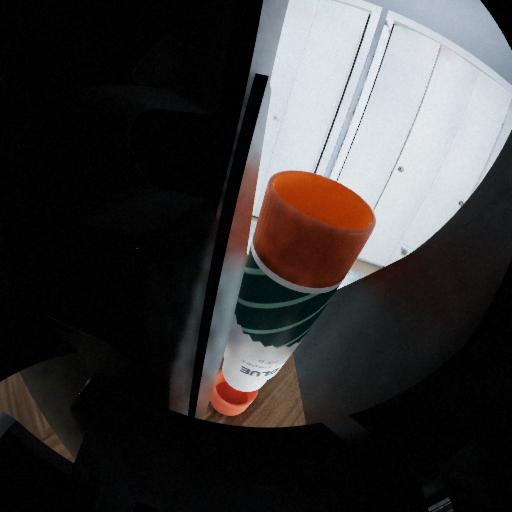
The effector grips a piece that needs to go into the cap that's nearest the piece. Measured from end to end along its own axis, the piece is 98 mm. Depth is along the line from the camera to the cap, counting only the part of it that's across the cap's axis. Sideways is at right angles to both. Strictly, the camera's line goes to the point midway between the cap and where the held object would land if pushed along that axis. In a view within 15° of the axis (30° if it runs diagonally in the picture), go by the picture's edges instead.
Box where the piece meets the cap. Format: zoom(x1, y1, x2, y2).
zoom(140, 230, 350, 440)
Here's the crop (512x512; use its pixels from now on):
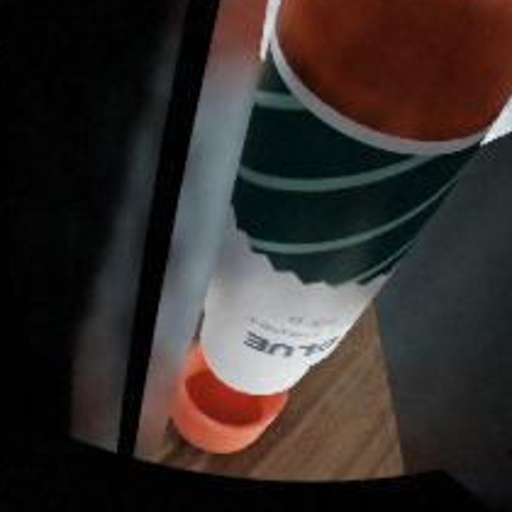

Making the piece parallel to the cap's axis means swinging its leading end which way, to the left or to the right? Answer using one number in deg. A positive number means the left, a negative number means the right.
1

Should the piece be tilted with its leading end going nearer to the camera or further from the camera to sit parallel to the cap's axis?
Nearer

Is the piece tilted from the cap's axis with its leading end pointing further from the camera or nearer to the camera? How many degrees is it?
Further, 3°

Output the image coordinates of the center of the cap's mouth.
(234, 379)

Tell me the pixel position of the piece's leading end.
(257, 341)

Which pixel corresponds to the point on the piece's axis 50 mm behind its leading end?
(320, 211)

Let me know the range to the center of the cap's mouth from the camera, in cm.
15.3 cm

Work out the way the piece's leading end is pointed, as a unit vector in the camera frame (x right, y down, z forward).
[-0.21, 0.73, 0.65]

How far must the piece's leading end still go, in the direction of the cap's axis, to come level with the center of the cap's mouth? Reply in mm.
23.6 mm

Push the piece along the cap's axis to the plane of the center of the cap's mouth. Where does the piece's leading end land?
(236, 379)

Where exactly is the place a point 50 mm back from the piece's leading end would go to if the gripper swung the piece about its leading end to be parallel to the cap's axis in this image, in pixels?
(330, 201)
